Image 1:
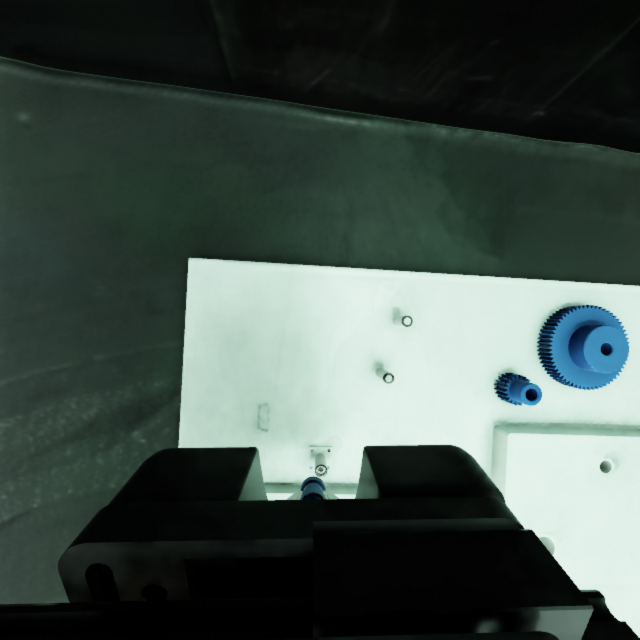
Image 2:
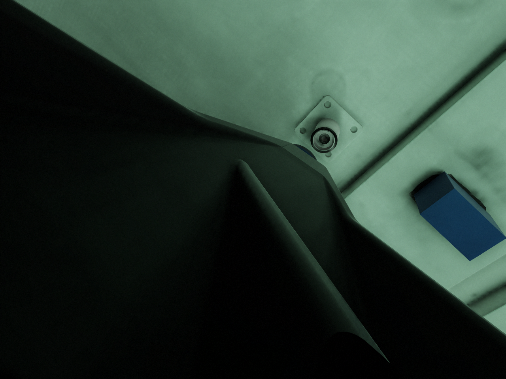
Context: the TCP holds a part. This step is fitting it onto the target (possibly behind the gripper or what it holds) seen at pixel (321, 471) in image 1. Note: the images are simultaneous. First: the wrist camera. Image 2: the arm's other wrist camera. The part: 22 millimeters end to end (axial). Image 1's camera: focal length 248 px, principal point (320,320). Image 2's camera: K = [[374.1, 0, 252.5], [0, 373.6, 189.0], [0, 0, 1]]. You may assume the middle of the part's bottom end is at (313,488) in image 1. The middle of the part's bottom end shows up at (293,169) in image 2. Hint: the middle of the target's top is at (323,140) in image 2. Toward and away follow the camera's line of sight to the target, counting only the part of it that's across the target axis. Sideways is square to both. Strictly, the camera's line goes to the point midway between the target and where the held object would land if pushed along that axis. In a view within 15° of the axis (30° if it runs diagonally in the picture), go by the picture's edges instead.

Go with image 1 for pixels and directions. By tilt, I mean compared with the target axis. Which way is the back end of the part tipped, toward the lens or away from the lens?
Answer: Toward the lens

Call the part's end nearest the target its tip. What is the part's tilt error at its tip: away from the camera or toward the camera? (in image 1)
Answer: The tip is off by 5° away from the camera.

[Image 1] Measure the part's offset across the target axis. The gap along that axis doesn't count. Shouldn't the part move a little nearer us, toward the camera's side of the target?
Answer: No
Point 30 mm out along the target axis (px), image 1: (324,504)
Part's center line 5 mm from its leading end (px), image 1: (313,494)
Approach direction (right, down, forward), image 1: [-0.05, 0.00, 1.00]
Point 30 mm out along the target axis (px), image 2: (311,171)
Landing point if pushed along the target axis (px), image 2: (304,148)
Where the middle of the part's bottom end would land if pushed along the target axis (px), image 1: (312,467)

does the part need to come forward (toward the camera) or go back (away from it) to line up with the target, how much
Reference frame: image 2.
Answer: forward, 4.8 mm

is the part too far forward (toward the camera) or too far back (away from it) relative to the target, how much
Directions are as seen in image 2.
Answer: too far back, 4.8 mm
